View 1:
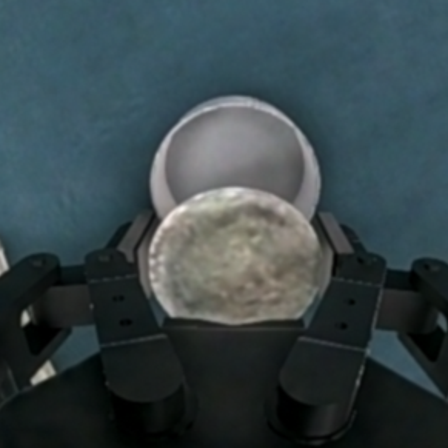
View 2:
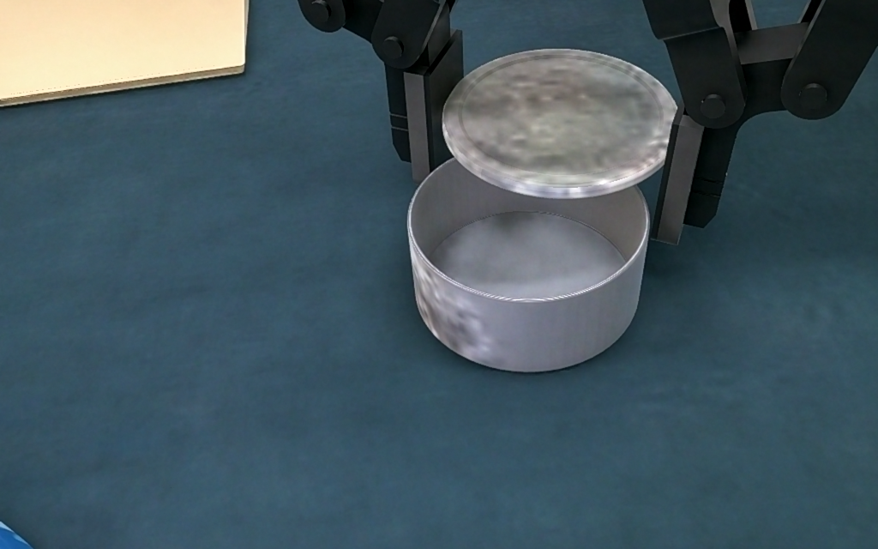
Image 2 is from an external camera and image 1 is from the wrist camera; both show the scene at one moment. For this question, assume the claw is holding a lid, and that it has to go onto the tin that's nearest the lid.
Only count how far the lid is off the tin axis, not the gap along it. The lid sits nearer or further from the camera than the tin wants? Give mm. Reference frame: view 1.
Further, 26.2 mm.
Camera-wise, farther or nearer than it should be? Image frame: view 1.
Farther
